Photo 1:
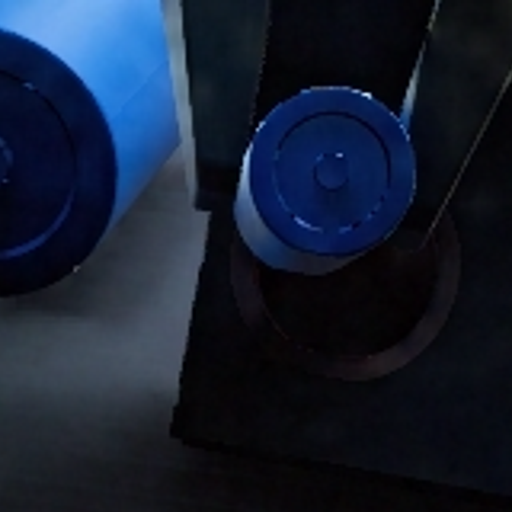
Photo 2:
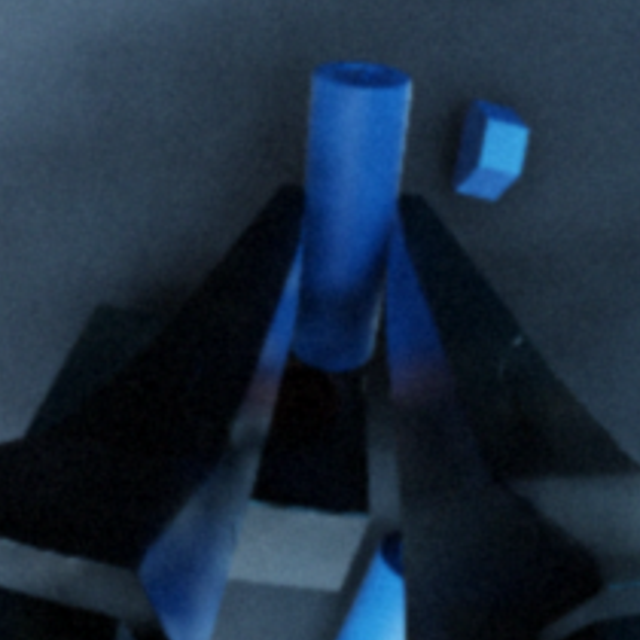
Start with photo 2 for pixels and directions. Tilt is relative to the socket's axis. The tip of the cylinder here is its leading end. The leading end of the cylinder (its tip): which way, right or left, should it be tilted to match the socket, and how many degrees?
Left, 4°

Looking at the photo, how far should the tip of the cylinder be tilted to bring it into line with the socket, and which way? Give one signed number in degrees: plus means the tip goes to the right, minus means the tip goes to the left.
-4°

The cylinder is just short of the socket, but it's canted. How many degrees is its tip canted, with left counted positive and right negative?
-4°

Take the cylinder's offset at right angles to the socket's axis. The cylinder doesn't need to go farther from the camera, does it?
Yes, it does.

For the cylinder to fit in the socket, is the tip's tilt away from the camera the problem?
Yes

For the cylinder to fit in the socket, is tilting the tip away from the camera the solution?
No

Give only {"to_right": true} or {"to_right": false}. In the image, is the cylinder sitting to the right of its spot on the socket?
{"to_right": true}
